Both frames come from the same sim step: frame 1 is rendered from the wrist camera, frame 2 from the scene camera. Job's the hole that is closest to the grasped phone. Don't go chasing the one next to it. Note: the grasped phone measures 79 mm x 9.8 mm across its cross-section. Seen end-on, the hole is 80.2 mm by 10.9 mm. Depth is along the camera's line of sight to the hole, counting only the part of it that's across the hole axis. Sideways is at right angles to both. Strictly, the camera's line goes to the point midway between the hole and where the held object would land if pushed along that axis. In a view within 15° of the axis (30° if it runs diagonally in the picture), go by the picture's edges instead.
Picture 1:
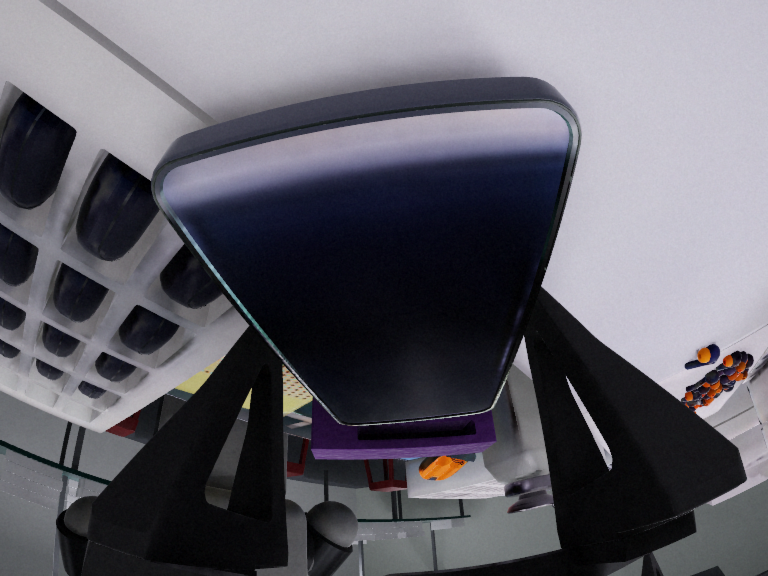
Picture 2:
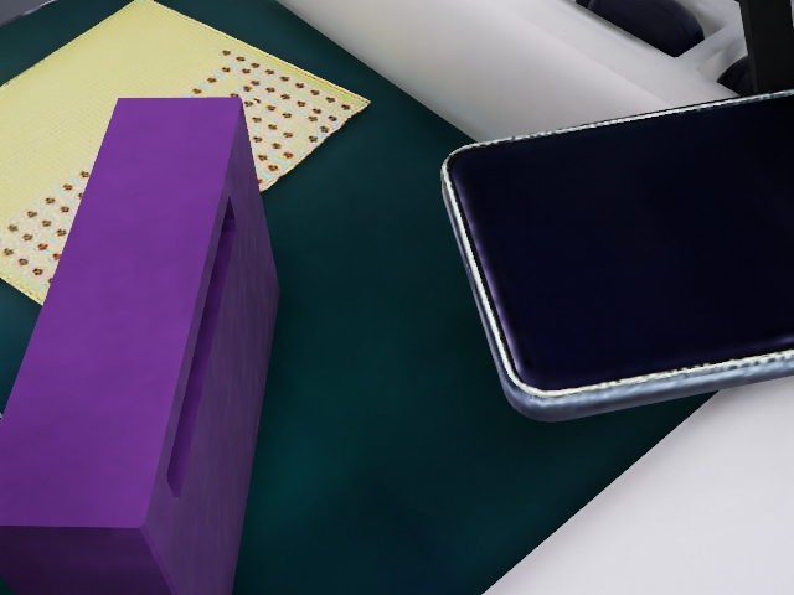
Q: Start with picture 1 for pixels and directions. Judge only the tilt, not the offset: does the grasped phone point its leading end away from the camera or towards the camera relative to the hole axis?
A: away
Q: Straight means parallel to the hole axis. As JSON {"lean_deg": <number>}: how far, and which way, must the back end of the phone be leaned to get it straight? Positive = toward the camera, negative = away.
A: {"lean_deg": -8}
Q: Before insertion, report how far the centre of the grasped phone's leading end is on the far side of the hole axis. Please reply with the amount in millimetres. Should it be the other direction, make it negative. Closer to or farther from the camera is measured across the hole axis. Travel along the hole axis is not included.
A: -12
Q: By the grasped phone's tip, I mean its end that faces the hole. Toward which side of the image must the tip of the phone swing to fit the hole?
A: Left
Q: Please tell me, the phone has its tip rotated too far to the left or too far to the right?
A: Too far to the right.
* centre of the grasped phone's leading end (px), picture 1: (416, 412)
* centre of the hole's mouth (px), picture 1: (418, 430)
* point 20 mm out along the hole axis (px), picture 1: (423, 421)
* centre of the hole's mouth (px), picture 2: (206, 334)
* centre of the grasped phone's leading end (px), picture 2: (470, 277)
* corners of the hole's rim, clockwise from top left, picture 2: (229, 194), (236, 225), (177, 506), (166, 477)
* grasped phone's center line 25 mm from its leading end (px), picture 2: (579, 256)
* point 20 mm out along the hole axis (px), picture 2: (294, 335)
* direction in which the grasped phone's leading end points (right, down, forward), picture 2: [-0.98, 0.18, -0.06]
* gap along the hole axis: 59 mm
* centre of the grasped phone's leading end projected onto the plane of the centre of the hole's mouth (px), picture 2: (208, 276)
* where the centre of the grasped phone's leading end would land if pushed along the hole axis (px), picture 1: (402, 441)
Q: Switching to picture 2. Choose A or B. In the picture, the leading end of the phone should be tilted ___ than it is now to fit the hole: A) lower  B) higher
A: B
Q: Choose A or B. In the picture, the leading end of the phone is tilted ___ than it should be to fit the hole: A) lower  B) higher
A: A
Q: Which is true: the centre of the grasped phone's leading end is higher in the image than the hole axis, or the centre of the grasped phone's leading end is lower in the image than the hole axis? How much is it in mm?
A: 13 mm higher
